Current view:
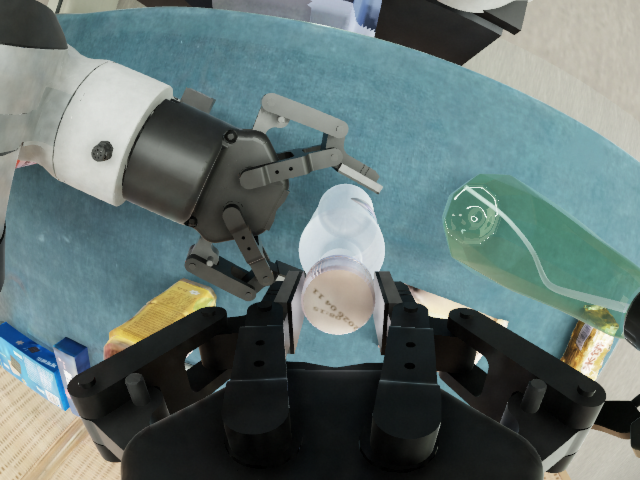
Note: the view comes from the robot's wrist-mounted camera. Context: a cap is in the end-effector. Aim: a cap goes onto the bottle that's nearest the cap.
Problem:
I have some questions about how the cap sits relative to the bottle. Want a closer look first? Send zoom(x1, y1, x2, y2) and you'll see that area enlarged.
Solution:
zoom(280, 240, 390, 350)
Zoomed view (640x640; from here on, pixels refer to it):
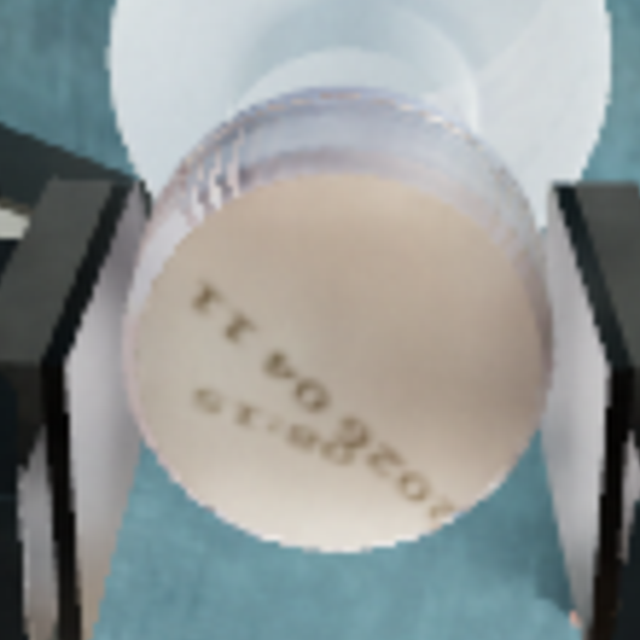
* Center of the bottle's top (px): (347, 176)
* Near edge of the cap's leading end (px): (357, 85)
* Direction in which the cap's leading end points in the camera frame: [0.06, -0.18, 0.98]
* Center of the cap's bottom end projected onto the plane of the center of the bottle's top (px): (350, 170)
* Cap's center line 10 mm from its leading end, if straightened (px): (338, 332)

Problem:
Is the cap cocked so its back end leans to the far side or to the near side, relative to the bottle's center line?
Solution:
Near side

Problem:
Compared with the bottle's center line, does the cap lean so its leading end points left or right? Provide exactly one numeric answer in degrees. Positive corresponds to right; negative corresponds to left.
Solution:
-1

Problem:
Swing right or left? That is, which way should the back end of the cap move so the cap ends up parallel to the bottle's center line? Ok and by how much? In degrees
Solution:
1 degree left
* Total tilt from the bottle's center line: 4 degrees
